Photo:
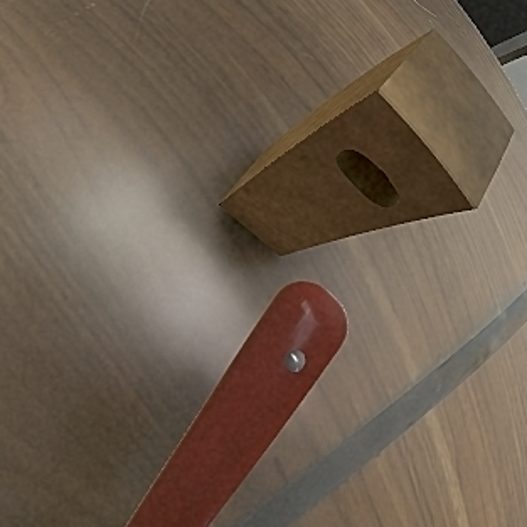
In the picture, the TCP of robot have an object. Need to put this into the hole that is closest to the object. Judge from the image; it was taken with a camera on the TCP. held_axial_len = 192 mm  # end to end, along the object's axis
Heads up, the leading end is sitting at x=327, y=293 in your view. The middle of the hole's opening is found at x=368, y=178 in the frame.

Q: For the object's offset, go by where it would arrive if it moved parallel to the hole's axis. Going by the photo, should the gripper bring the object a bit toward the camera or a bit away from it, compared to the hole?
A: A bit away from the camera, 1.9 mm.

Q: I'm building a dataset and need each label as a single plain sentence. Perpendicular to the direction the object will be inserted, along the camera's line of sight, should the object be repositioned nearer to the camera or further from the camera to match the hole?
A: It should be repositioned further from the camera.

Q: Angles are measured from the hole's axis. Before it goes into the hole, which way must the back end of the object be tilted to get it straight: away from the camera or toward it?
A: The back end must be tilted 4.0° toward the camera.

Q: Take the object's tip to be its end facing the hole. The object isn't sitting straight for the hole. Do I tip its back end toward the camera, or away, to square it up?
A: Toward

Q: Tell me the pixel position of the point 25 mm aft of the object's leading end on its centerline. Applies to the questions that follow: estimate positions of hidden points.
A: x=261, y=391

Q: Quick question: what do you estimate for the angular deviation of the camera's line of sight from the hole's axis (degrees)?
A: 51.0

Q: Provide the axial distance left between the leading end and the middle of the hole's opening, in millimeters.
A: 33.5

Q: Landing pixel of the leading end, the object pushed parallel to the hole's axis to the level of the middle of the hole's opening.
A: x=395, y=192

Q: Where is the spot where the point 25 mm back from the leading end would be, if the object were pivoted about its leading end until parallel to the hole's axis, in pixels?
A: x=260, y=389

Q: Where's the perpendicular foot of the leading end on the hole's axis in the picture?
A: x=297, y=276
